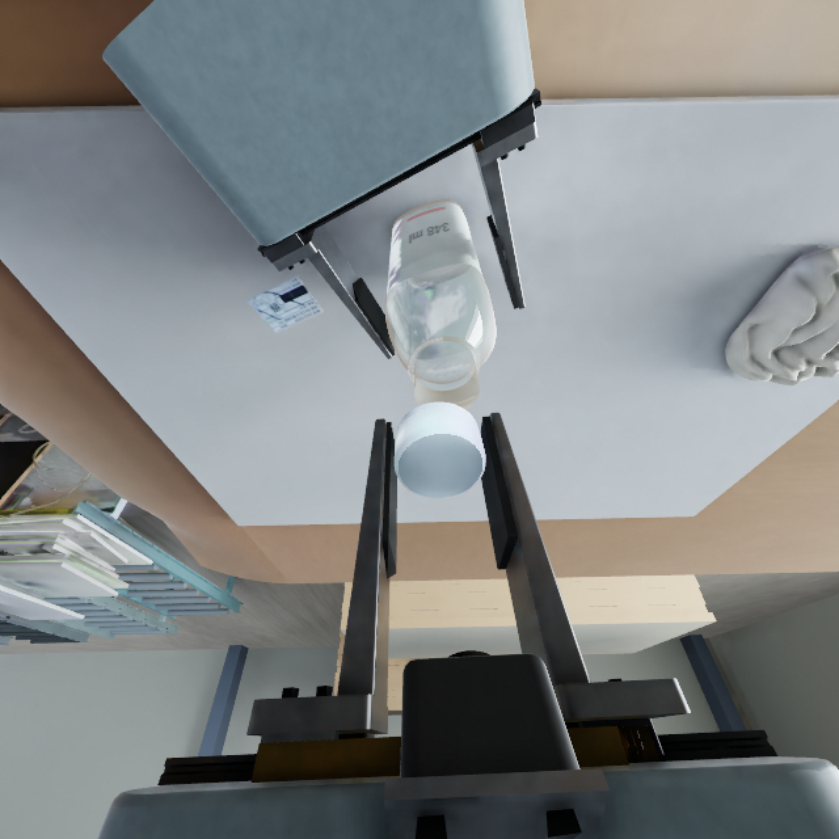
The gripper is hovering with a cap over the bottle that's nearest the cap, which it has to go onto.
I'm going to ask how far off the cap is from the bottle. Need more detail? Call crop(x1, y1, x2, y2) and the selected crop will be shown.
crop(340, 330, 530, 520)
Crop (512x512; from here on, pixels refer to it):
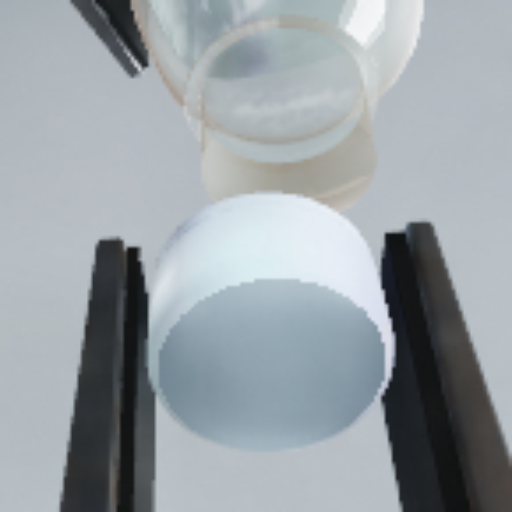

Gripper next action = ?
Swing the cap's rear end 14° away from the camera, pivoting on its leading end. Shift the cap 6 mm right and 1 mm away from the camera. Then slide it straight on.

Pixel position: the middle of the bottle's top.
(289, 169)

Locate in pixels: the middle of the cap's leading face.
(263, 288)

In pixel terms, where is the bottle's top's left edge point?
(201, 176)

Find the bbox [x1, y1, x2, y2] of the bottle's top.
[202, 102, 377, 227]

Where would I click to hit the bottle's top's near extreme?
(284, 101)

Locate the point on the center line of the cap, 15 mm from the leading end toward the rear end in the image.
(269, 346)

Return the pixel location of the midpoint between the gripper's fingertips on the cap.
(264, 295)

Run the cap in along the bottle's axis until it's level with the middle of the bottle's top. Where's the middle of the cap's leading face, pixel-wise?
(255, 167)

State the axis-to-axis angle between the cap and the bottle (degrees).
14
